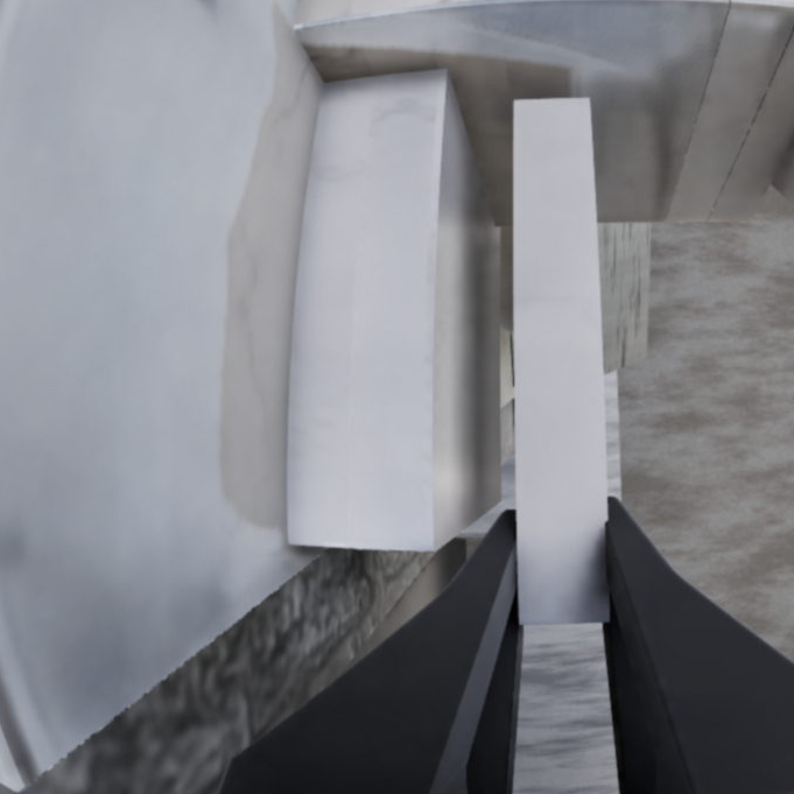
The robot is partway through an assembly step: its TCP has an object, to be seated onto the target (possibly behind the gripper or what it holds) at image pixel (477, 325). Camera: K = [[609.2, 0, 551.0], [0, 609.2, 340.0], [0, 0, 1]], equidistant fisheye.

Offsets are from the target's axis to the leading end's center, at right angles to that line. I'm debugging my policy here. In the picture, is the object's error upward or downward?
Downward

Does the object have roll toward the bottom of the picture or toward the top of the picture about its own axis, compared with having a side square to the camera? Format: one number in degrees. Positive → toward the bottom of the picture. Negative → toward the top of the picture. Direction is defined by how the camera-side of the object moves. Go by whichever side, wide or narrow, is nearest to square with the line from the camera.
-8

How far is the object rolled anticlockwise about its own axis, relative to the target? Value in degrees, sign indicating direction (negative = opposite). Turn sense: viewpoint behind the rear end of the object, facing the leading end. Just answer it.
-1

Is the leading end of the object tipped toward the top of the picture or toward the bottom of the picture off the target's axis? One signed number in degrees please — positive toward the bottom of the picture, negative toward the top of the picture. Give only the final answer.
0

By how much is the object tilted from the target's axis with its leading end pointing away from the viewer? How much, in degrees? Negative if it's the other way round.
-1

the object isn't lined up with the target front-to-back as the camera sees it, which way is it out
forward, toward the camera

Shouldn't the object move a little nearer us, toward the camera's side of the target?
No

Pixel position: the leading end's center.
(530, 369)

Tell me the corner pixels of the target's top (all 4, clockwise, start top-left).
(445, 44), (500, 216), (503, 503), (435, 555)

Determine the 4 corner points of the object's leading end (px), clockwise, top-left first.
(512, 79), (537, 248), (542, 541), (519, 626)

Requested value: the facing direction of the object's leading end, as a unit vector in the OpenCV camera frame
[-1.00, 0.03, 0.02]

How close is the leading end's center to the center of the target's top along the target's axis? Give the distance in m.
0.014 m

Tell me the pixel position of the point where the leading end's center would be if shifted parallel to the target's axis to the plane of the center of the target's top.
(475, 371)

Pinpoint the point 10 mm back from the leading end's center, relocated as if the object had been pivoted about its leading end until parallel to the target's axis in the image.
(571, 368)

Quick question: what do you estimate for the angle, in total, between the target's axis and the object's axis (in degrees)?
1°
